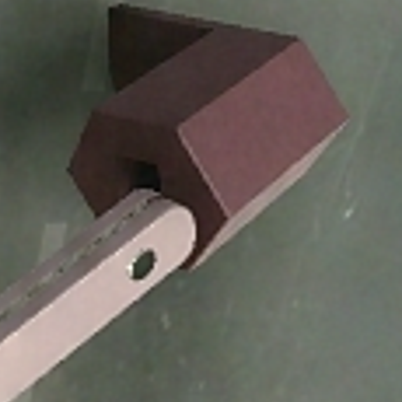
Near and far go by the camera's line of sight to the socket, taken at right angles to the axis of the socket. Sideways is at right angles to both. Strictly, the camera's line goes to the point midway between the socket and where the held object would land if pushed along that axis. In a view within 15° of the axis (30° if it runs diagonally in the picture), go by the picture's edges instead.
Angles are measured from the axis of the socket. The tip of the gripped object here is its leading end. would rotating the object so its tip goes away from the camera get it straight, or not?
yes
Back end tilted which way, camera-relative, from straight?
Away from the camera.
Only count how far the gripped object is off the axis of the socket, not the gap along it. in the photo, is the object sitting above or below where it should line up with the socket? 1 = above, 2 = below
2
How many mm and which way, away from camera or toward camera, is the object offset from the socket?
7.5 mm toward the camera.
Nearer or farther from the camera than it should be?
nearer
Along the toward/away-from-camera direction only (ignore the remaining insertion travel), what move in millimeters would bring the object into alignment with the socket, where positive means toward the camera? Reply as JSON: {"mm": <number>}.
{"mm": -7.5}
